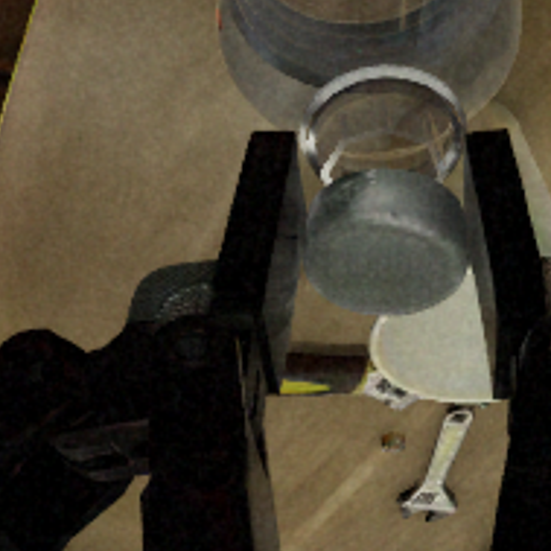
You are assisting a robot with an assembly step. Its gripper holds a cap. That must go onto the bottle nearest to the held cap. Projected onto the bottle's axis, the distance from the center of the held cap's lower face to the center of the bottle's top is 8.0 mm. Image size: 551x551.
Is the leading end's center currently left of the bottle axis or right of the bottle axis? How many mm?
0.5 mm left
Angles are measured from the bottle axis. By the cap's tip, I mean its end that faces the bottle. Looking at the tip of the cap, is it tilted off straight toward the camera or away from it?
Toward
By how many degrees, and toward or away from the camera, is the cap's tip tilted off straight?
3 degrees, toward the camera.
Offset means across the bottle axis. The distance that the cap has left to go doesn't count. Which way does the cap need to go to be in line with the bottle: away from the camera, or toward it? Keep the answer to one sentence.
It needs to go toward the camera.
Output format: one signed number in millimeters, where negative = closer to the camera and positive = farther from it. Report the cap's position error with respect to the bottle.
3.3
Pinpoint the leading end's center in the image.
[386, 222]
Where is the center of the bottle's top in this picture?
[384, 174]
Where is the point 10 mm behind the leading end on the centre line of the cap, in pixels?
[386, 270]
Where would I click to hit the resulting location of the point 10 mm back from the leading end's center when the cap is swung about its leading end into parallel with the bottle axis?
[390, 268]
